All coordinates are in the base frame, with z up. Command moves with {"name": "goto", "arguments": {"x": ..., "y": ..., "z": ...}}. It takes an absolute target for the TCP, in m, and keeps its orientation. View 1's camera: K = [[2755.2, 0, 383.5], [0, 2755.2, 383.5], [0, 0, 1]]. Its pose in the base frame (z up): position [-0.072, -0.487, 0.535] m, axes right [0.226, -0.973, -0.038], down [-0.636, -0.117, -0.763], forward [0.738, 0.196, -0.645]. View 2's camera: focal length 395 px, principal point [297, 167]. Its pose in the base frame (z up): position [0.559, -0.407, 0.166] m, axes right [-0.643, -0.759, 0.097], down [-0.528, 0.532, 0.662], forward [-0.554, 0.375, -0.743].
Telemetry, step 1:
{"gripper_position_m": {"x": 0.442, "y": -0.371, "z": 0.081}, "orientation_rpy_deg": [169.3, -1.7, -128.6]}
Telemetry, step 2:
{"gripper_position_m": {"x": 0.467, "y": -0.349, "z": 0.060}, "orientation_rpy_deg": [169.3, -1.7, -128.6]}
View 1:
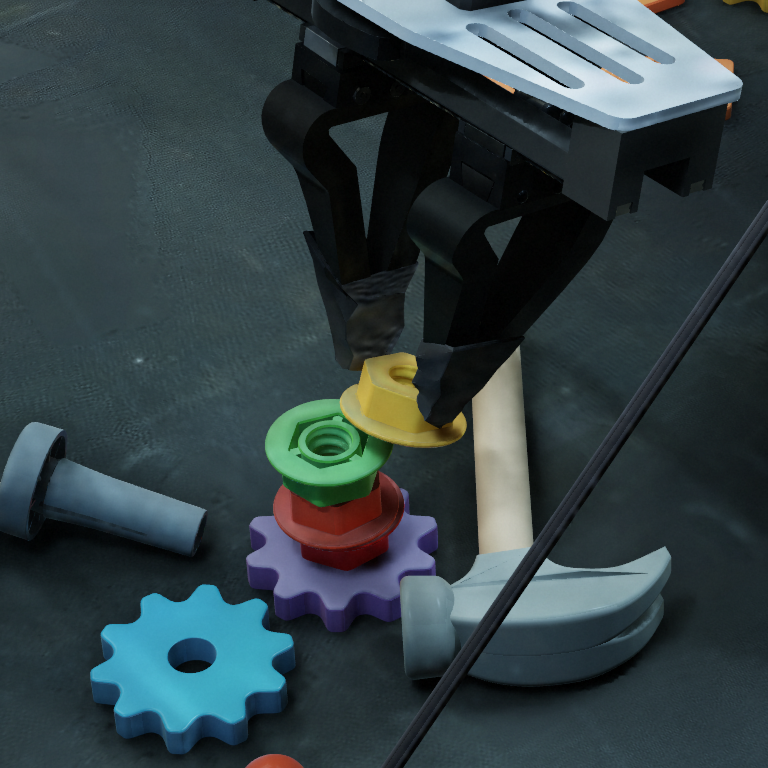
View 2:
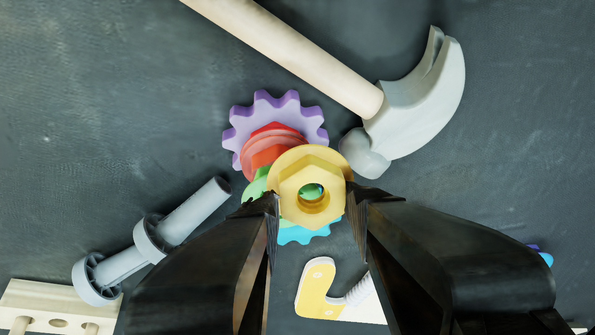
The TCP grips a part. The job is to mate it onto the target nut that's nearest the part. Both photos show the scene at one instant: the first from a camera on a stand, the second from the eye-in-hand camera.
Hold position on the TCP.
{"name": "goto", "arguments": {"x": 0.467, "y": -0.349, "z": 0.060}}
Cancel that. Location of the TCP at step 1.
{"x": 0.442, "y": -0.371, "z": 0.081}
